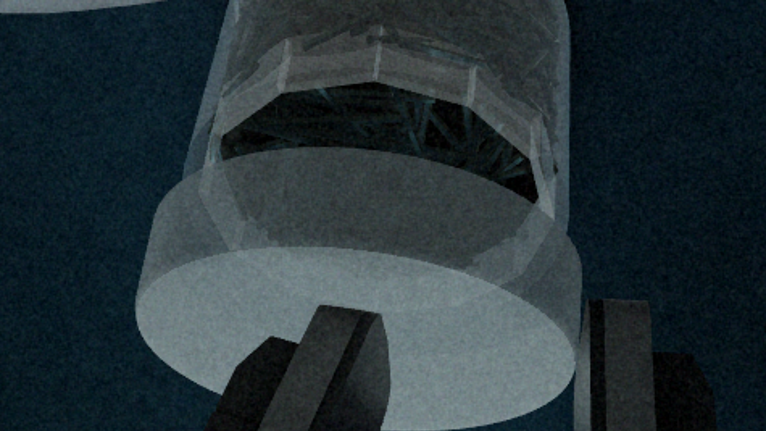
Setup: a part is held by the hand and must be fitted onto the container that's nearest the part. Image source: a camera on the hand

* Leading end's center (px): (366, 267)
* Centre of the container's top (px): (375, 207)
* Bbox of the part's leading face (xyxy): [152, 147, 582, 354]
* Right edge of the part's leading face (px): (576, 295)
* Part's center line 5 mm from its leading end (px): (361, 302)
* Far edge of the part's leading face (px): (354, 351)
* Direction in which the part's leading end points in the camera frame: [0.10, -0.89, 0.45]

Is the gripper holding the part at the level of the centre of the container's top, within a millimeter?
No
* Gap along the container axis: 11.8 mm
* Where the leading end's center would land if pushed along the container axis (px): (375, 197)
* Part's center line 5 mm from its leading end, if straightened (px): (362, 298)

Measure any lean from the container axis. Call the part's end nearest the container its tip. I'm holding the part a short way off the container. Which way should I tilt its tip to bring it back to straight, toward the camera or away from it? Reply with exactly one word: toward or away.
away

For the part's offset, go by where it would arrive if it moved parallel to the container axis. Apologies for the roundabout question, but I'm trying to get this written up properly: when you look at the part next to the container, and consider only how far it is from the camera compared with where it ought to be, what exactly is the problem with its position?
It's too close to the camera

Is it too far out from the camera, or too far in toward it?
Too far in toward the camera, 1.9 mm.
